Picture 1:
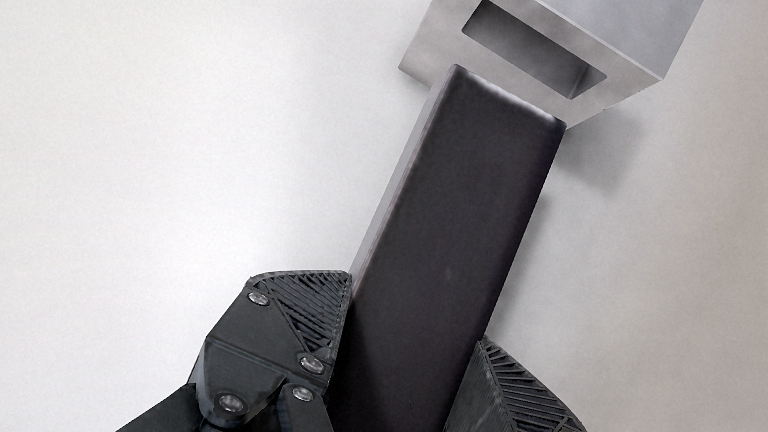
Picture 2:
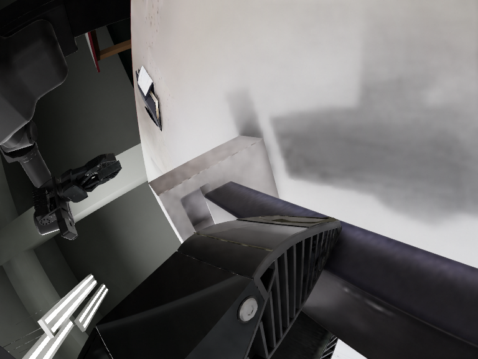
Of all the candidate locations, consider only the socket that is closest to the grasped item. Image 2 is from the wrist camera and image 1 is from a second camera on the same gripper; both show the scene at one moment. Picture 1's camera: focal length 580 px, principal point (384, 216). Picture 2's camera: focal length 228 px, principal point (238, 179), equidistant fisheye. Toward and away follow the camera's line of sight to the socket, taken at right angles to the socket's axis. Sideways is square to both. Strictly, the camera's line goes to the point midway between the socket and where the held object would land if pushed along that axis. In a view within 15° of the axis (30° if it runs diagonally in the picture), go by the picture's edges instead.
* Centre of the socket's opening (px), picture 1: (530, 52)
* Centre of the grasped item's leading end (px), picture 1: (498, 102)
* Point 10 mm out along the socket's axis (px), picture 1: (515, 79)
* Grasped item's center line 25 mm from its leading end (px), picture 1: (469, 170)
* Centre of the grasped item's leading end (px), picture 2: (226, 213)
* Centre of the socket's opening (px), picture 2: (205, 215)
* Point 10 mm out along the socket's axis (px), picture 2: (211, 220)
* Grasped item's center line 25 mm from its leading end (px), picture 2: (244, 225)
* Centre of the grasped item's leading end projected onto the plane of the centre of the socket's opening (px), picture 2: (217, 206)
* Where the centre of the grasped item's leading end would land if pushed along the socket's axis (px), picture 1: (518, 66)

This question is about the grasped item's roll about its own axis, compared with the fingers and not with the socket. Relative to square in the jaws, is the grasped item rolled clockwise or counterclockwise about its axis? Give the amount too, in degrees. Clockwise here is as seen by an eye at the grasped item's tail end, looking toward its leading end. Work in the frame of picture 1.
5 degrees clockwise

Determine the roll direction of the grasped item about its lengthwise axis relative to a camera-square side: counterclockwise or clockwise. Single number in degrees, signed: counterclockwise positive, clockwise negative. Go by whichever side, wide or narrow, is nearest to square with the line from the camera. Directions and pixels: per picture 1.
-15

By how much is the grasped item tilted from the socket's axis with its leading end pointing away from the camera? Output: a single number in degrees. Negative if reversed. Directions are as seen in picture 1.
1

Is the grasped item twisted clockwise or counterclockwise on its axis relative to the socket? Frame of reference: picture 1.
Clockwise

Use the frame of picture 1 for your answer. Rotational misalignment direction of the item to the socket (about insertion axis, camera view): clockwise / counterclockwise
clockwise

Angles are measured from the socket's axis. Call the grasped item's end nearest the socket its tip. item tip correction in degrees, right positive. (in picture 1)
6

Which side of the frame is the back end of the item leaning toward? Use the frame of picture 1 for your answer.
Right

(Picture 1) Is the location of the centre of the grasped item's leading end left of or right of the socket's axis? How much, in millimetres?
1 mm left

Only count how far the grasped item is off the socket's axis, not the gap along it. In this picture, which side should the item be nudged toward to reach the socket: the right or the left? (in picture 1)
It should be nudged toward the right.

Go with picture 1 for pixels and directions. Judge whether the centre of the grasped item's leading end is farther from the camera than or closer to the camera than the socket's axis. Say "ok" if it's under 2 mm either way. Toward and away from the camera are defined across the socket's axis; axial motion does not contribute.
Farther

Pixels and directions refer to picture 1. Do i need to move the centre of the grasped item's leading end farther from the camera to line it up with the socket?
No

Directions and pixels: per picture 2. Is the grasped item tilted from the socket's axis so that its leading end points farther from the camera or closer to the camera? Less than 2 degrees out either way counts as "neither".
Farther

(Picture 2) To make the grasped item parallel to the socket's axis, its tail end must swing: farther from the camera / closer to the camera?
Farther
